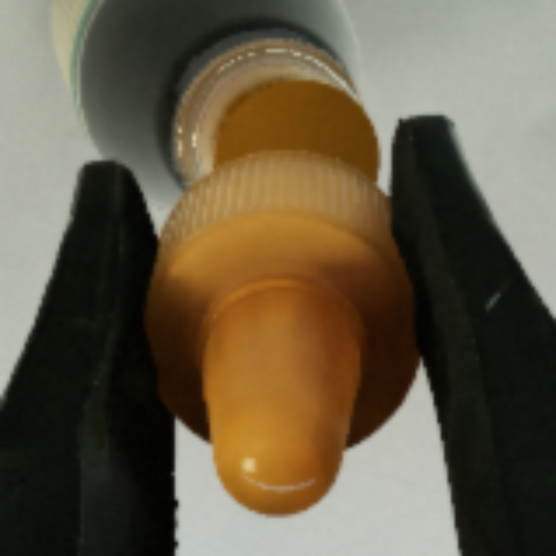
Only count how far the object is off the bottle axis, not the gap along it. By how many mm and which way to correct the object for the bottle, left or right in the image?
11 mm right
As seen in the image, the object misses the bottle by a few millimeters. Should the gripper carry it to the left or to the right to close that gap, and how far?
To the right, 11 mm
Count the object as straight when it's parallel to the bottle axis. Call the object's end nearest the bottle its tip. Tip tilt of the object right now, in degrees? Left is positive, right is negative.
-13.3°
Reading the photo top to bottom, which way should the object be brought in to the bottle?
Toward the top
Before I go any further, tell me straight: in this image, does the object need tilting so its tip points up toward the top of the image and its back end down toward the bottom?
No
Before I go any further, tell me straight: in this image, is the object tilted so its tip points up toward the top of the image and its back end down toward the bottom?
Yes
